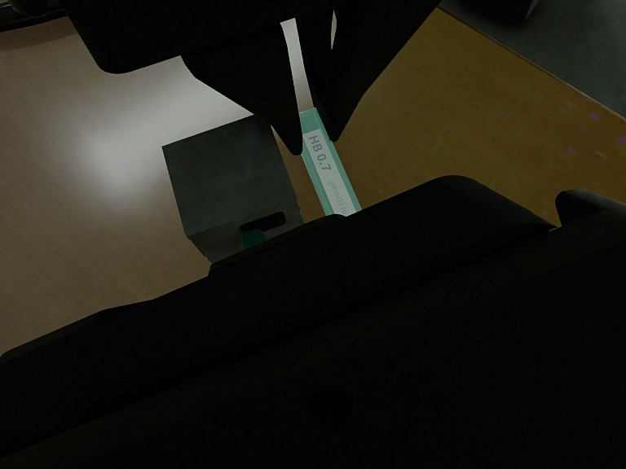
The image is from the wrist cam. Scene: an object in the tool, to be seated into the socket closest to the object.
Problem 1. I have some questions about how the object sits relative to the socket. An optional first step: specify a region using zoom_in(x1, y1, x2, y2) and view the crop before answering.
zoom_in(210, 160, 320, 270)
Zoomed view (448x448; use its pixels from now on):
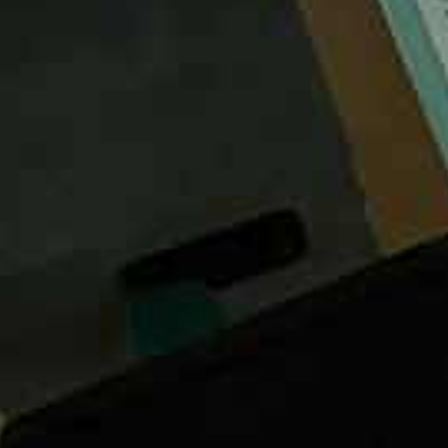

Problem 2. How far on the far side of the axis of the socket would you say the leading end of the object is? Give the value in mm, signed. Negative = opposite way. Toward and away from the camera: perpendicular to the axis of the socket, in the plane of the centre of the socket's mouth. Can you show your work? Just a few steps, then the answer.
Leading end at (164, 292), socket at (213, 263)
Gap along the axis ≈ 0.3 mm
Pushed straight in, it lands at (163, 288)
Its miss has a component of 8.7 px farther from the camera
Scale that way ≈ 5.99 px/mm
Offset = 8.7 / 5.99 = 1.5 mm
So: 1.5

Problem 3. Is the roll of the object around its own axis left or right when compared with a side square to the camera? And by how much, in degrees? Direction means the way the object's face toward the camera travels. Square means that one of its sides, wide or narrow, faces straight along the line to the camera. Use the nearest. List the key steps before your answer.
Across its leading end, its midline runs from (123, 302) to (205, 282)
Square to the camera, that would run from (123, 305) to (205, 279)
So it's rolled about 10° right
So: 10° right

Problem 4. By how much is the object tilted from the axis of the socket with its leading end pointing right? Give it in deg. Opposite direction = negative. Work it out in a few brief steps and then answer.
Leading end at (164, 292)
10 mm back along its center line: (206, 423)
If it were straight, that would be at (206, 423)
The difference has a component of 0.2 px left
At about 15.16 px/mm, that's 0.2 / 15.16 = 0.0 mm
Its tail end leans asin(0.0 / 10) = 0° that way
So: 0

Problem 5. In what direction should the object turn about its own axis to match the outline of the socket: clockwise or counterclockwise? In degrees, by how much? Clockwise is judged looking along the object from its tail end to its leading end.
15° counterclockwise

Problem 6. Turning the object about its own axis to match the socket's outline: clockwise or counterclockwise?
Counterclockwise

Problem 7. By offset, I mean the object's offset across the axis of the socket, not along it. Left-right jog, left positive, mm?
-3.8 mm

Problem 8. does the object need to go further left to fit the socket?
no

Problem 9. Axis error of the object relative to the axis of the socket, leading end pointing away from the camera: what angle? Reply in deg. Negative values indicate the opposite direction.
1

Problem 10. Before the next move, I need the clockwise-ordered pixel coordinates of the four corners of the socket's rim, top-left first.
(106, 270), (294, 204), (314, 256), (137, 318)
